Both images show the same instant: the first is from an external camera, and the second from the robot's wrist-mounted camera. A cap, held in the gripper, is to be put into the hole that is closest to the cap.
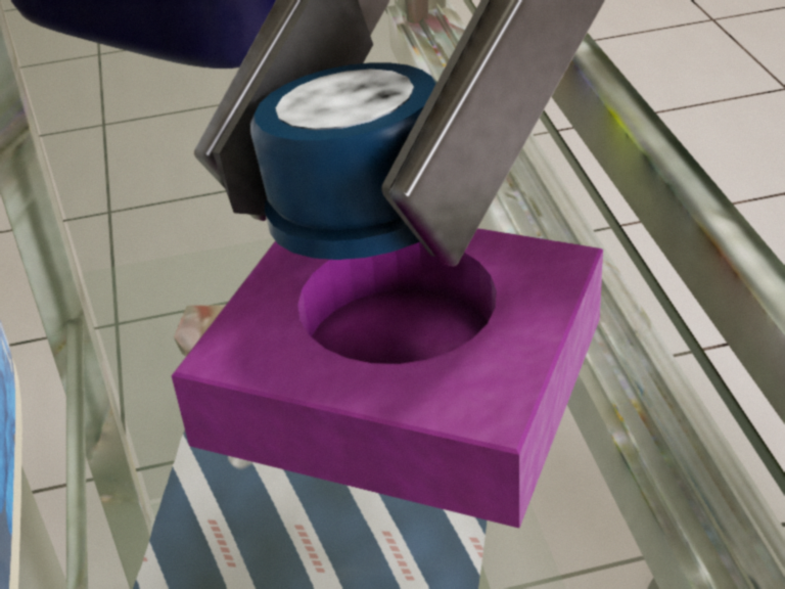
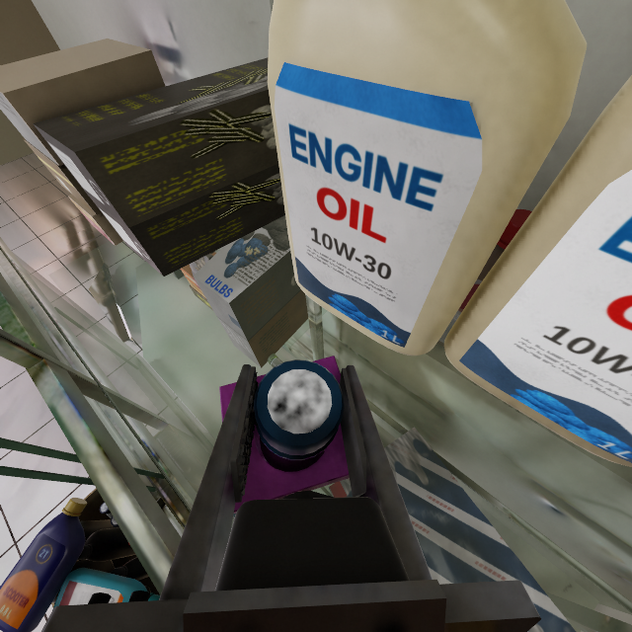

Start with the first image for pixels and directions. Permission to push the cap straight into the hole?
No. Swing the cap's top 4.9° to the right and 6.1° nearer to the camera, pivoting on its leading end. Move the cap 4.8 mm to the right and 2.5 mm nearer to the camera. Then guide it straight in.
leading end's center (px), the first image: (366, 207)
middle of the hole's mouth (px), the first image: (396, 297)
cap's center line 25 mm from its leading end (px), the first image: (344, 97)
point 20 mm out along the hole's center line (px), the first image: (390, 223)
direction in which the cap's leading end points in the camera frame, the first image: [0.16, 0.83, 0.53]
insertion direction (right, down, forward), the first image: [0.07, 0.78, 0.62]
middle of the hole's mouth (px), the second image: (292, 428)
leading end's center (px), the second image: (297, 414)
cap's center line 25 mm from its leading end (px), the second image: (299, 399)
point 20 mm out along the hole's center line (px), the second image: (288, 418)
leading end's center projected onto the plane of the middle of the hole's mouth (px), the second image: (301, 425)
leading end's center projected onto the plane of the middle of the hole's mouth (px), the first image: (374, 292)
